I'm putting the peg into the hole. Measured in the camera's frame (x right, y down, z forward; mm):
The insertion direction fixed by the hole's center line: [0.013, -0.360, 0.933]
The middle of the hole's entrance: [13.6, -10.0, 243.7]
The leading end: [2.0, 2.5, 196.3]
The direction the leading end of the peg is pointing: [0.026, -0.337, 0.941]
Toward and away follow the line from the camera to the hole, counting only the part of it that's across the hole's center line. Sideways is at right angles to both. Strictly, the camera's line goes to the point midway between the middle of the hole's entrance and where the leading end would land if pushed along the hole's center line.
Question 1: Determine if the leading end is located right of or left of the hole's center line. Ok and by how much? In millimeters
left, 10.5 mm

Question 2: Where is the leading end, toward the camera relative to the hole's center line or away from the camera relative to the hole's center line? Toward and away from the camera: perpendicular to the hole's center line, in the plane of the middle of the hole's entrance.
toward

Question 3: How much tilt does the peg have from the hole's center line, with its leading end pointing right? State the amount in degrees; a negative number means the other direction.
1

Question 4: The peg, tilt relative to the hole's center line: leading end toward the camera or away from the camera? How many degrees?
away, 1°
